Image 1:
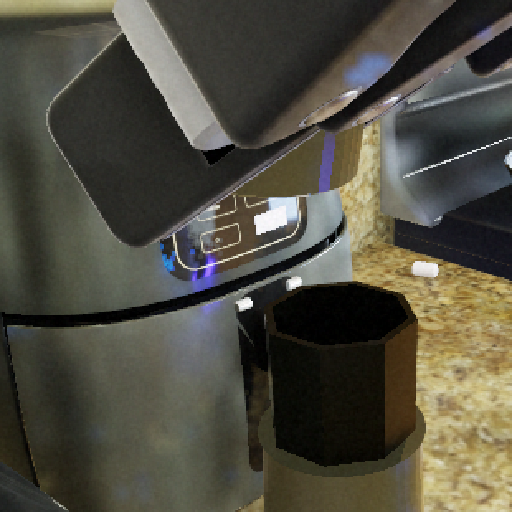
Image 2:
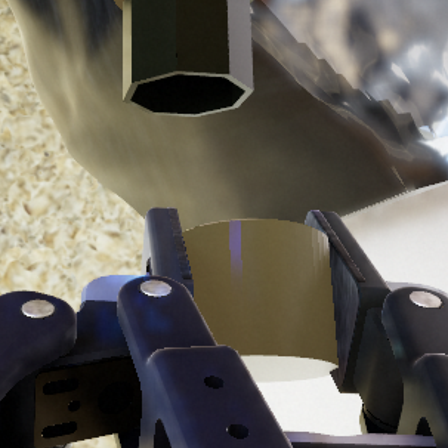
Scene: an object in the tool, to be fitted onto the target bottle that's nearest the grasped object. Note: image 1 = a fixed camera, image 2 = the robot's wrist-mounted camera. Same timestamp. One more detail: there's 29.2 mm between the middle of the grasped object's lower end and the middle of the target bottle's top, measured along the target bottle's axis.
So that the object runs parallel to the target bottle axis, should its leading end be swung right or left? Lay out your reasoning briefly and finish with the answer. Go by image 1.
Leading end at (247, 157)
10 mm back along its center line: (253, 88)
If it were straight, that would be at (242, 86)
The difference has a component of 10.4 px right
At about 7.27 px/mm, that's 10.4 / 7.27 = 1.4 mm
Its rear end leans asin(1.4 / 10) = 8° that way, so its leading end points left
=> Right
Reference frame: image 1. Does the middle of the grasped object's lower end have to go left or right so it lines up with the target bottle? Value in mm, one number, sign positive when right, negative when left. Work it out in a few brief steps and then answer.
Leading end at (247, 157), target bottle at (338, 312)
Gap along the axis ≈ 29.2 mm
Pushed straight on, it lands at (261, 335)
Its miss has a component of 78.6 px left
Scale that way ≈ 6.1 px/mm
Offset = 78.6 / 6.1 = 12.9 mm
=> 12.9
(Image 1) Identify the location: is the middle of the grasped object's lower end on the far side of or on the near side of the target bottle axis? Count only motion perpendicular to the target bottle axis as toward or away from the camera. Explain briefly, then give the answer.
Image 1: leading end at (247, 157), target bottle at (338, 312)
Image 2: leading end at (248, 244), target bottle at (187, 96)
Let g be the gap along the axis, d the offset away from image 1's camera, and s the offset to the right in image 1
s ≈ -12.9 mm
In image 1 it looks 22.8 mm out along the axis: 0.9 g + 0.44 d + 0.02 s = 22.8
In image 2 it looks 11.7 mm across the axis (right is positive): -0.91 d - 0.41 s = 11.7
Solving: g = 29.1 mm, d = -7.0 mm
=> Near side
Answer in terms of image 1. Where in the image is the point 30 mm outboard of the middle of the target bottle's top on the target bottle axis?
(334, 137)
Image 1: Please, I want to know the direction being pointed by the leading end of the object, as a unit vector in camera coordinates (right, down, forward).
[-0.15, 0.87, 0.48]
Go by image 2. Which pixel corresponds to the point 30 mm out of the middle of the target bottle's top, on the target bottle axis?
(190, 241)
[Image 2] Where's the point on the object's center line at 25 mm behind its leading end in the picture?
(253, 367)
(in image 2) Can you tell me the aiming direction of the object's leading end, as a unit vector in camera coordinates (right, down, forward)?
[0.02, -0.93, 0.37]
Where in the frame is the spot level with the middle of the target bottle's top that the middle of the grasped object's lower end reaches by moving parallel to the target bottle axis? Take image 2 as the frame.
(242, 108)
